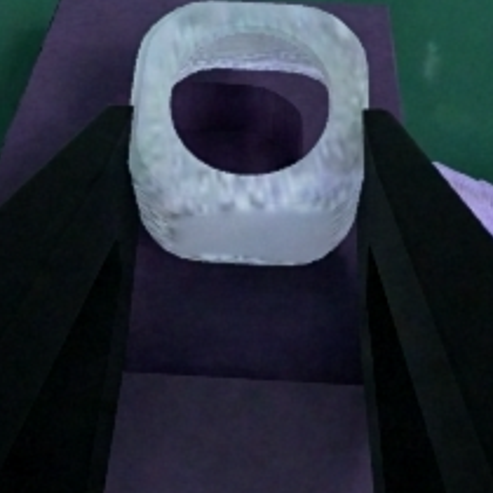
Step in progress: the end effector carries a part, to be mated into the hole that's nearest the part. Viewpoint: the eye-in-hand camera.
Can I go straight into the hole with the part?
Not yet. Swing the part's rear end 24° away from the camera, pivoting on its leading end. Move the part 6.5 mm left and 14.6 mm away from the camera. Then slide it straight in.
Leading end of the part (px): (249, 156)
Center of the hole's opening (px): (199, 146)
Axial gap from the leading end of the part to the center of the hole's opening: 11.3 mm
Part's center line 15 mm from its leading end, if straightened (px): (253, 56)
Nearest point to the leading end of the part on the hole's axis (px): (200, 81)
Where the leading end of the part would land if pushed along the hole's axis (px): (246, 224)
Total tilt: 24°
